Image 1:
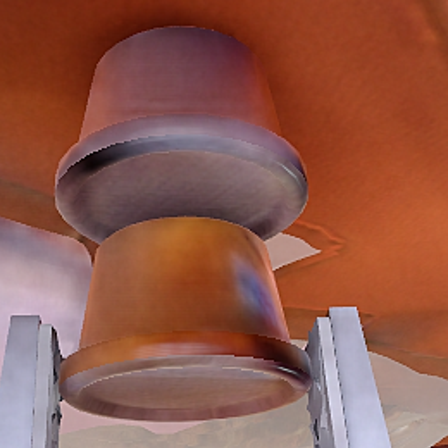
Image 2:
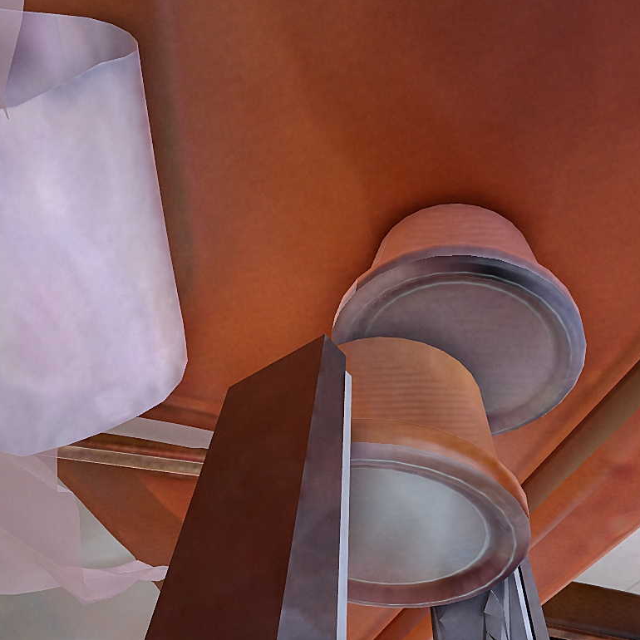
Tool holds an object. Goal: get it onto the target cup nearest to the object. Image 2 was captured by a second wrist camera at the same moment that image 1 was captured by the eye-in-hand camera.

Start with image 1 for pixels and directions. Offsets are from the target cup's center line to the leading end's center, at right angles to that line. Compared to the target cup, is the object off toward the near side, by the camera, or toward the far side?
Toward the far side, 12.6 mm.
